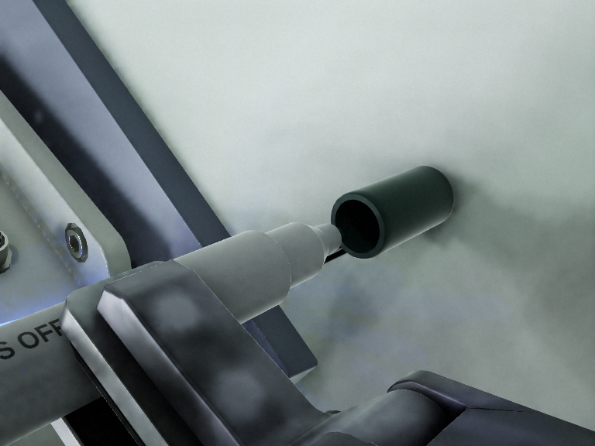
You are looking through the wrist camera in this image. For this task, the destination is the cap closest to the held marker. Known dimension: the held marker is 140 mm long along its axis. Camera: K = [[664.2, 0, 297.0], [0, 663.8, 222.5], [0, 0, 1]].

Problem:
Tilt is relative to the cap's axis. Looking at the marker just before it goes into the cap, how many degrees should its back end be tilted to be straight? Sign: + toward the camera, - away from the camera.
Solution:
-5°
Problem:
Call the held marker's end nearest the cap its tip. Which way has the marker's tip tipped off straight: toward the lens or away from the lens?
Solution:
Away from the lens, by 5°.
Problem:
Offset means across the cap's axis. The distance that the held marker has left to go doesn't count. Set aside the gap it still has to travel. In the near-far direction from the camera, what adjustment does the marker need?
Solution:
Move it nearer the camera.
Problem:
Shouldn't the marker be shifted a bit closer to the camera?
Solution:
Yes
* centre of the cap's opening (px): (356, 226)
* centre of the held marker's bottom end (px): (339, 232)
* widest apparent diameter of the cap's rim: 56 px
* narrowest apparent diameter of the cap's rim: 41 px
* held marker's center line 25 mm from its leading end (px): (275, 261)
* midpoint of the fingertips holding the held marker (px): (99, 321)
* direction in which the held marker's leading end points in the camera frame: [0.63, -0.25, 0.74]
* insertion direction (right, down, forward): [0.68, -0.27, 0.68]
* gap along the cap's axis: 2 mm
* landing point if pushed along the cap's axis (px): (345, 230)
